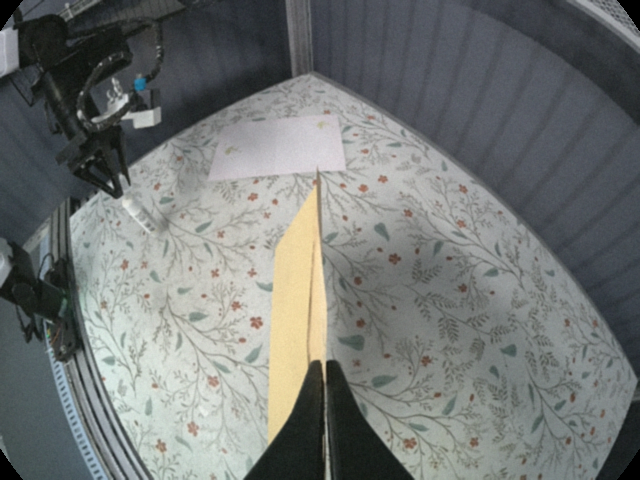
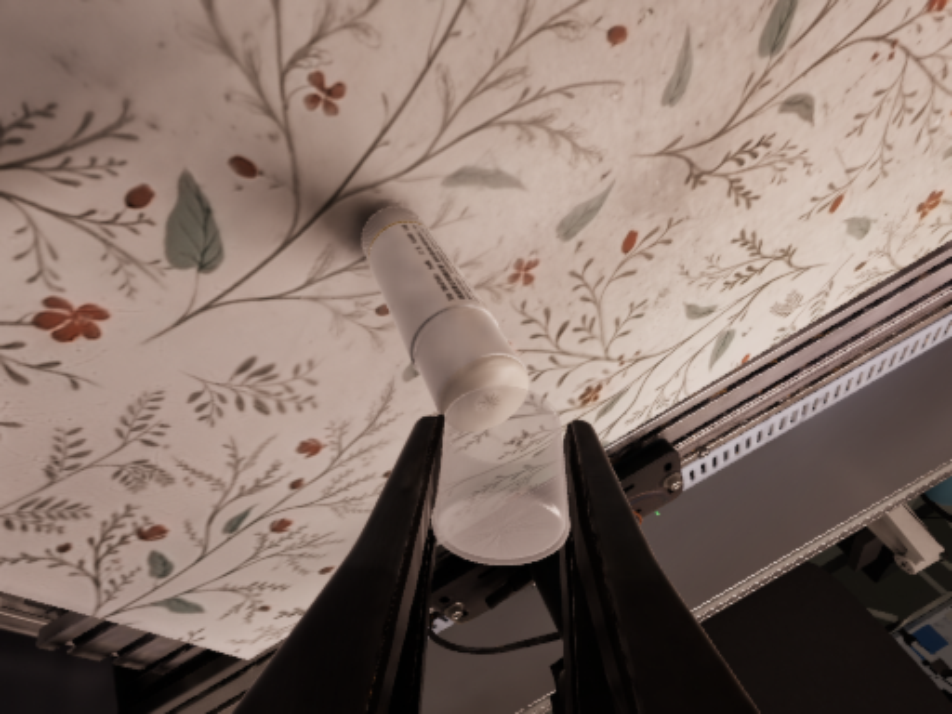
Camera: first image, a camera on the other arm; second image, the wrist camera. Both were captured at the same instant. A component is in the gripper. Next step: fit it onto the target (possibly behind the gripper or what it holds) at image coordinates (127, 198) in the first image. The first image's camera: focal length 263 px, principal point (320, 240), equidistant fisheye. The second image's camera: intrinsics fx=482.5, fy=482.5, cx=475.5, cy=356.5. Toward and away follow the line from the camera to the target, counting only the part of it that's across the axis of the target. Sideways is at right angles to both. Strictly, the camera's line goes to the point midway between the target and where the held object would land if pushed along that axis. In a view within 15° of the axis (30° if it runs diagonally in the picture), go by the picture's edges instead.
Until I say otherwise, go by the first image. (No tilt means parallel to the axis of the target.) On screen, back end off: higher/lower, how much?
Higher, 15°
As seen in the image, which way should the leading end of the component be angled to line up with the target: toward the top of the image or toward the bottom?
top
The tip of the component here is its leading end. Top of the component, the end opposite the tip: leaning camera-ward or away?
Away
